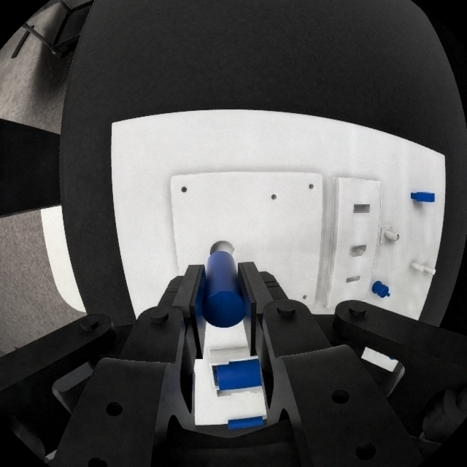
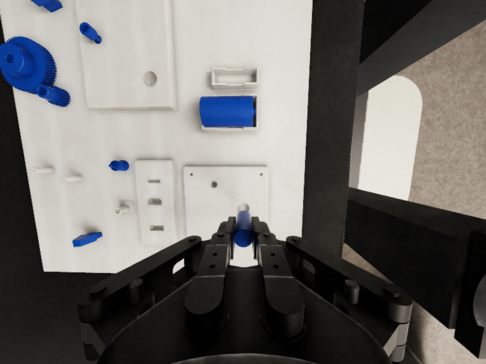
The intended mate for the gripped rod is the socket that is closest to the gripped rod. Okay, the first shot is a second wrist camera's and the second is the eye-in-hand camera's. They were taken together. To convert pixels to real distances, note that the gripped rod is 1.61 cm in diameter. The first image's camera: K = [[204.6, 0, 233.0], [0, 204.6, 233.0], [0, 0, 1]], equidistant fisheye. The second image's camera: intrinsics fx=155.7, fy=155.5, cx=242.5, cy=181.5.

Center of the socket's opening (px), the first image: [222, 252]
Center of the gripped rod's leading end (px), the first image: [220, 264]
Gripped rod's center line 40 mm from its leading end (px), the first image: [223, 298]
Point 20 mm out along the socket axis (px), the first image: [224, 262]
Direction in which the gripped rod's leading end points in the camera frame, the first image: [-0.08, -0.20, 0.98]
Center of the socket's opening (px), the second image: [242, 208]
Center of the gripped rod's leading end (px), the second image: [243, 217]
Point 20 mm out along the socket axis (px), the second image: [242, 213]
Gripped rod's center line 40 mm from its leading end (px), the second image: [243, 233]
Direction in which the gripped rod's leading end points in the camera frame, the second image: [0.01, -0.14, 0.99]
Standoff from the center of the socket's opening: 26.7 mm
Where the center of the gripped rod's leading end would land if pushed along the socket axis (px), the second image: [244, 210]
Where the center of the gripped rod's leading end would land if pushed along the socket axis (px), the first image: [219, 250]
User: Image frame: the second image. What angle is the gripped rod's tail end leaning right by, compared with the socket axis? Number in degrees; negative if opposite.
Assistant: 1
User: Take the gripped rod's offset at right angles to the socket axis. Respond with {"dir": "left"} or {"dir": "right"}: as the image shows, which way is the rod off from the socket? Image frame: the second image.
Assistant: {"dir": "right"}
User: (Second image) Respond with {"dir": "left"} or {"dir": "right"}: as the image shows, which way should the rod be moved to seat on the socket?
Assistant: {"dir": "left"}
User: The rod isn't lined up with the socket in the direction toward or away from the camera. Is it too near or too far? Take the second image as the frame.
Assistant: Too far
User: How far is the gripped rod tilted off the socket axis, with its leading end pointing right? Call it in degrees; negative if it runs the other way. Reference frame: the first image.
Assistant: 1
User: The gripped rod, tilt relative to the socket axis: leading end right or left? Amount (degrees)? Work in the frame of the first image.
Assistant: Right, 1°
